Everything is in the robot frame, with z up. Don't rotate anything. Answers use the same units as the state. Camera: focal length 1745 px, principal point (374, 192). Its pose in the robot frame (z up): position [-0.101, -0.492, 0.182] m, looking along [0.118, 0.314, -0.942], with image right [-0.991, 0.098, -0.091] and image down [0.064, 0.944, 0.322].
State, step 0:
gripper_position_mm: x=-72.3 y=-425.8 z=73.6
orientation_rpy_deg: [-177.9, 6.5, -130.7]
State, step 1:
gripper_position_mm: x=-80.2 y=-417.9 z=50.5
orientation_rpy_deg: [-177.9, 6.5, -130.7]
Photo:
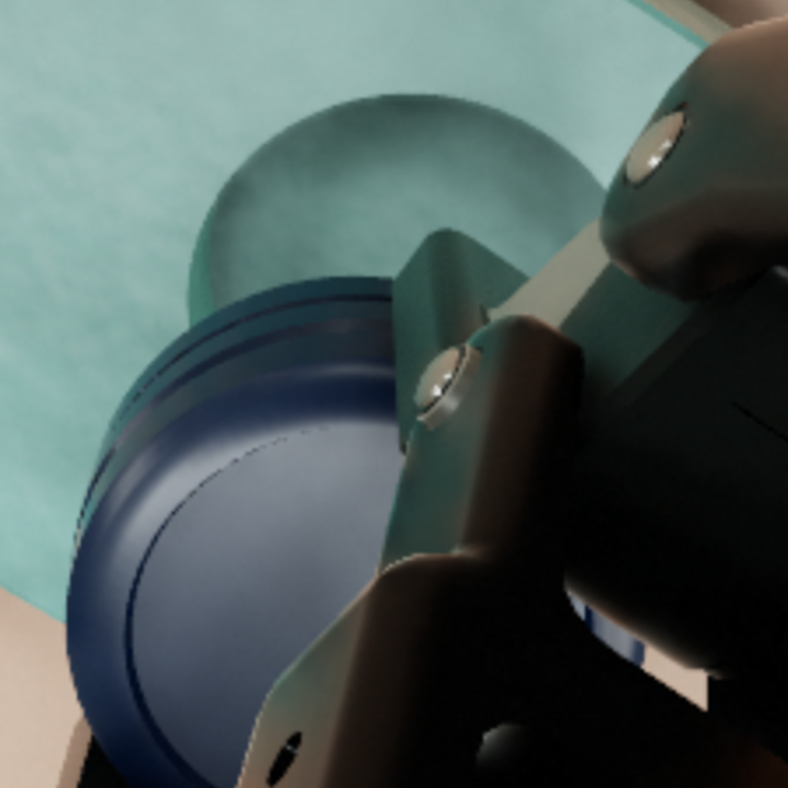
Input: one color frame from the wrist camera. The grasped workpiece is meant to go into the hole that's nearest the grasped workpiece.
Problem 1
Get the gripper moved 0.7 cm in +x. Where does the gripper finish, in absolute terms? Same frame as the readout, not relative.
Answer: x=-73.2 y=-417.9 z=50.5

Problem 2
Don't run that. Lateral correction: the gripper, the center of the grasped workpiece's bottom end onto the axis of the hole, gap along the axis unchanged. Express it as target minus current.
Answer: x=-4.0 y=-6.2 z=0.0

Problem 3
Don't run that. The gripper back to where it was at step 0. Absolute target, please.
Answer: x=-72.3 y=-425.8 z=73.6
